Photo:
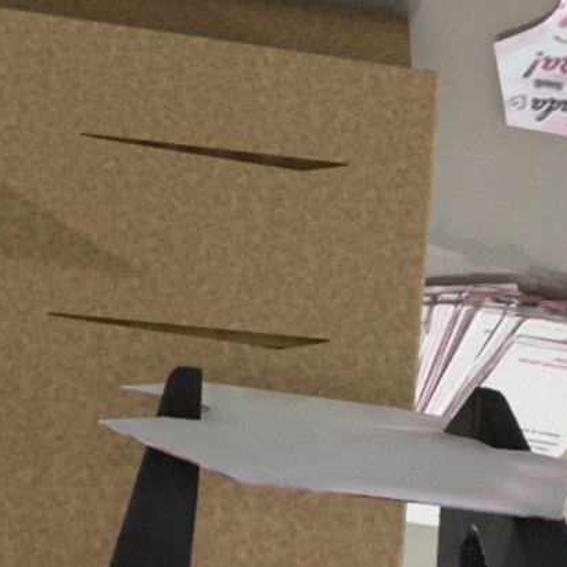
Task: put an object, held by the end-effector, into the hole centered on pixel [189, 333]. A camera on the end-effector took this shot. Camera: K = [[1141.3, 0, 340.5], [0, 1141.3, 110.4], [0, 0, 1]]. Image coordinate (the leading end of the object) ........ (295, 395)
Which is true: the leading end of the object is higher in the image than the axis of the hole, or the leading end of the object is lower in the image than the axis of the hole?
lower

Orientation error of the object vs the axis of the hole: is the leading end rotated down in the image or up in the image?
up

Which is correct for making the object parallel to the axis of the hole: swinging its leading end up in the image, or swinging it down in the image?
down

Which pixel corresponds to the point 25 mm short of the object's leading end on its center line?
(314, 413)

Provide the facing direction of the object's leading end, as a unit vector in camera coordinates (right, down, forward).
[-0.14, 0.14, 0.98]

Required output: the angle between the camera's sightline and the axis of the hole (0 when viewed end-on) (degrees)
7

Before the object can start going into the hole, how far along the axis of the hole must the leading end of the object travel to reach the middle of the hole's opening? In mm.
Unclear when looking along the axis: roughly 8 to 29 mm. A side view would settle it.

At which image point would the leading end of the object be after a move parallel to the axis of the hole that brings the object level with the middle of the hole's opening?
(286, 401)

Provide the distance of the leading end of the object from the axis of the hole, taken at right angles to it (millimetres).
19.6
